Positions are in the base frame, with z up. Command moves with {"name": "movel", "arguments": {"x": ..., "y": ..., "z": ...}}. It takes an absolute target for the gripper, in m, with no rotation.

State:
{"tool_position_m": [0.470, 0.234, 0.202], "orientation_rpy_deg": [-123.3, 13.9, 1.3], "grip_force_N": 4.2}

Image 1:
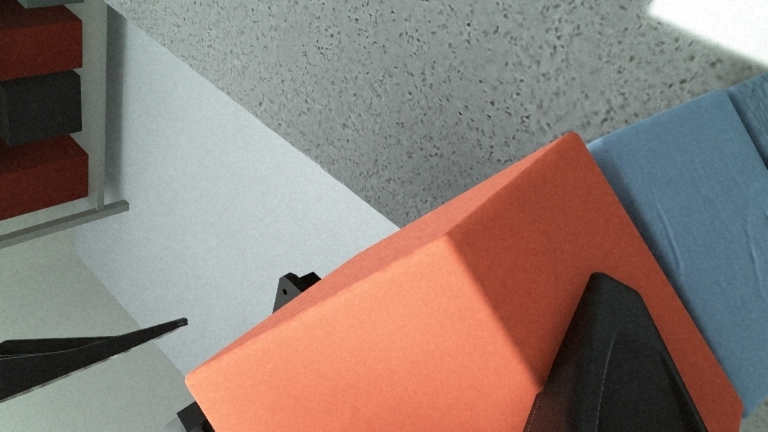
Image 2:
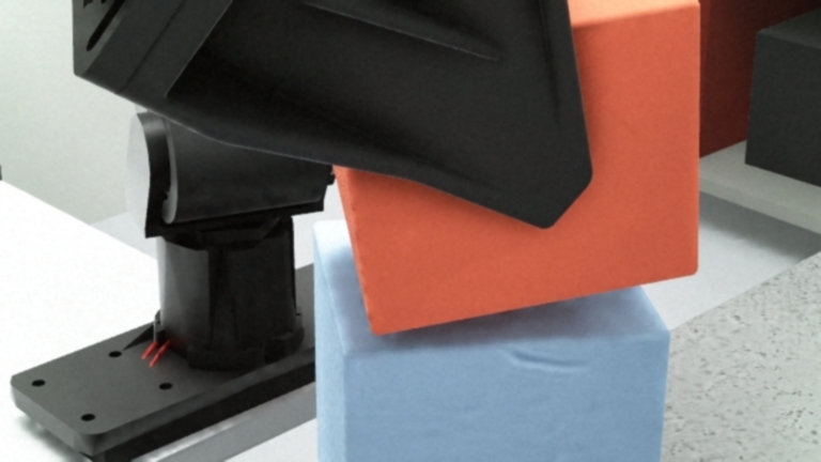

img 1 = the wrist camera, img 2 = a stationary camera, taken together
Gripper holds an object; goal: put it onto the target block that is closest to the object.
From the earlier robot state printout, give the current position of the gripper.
[0.470, 0.234, 0.202]
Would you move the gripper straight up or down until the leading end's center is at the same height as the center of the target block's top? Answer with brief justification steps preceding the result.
Now at [0.470, 0.234, 0.202]
Move by [0.000, 0.000, -0.014]
x: 0.470 + 0.000 = 0.470
y: 0.234 + 0.000 = 0.234
z: 0.202 - 0.014 = 0.188
Answer: {"name": "movel", "arguments": {"x": 0.470, "y": 0.234, "z": 0.188}}
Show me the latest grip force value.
4.2 N
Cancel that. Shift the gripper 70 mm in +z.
{"name": "movel", "arguments": {"x": 0.470, "y": 0.234, "z": 0.272}}
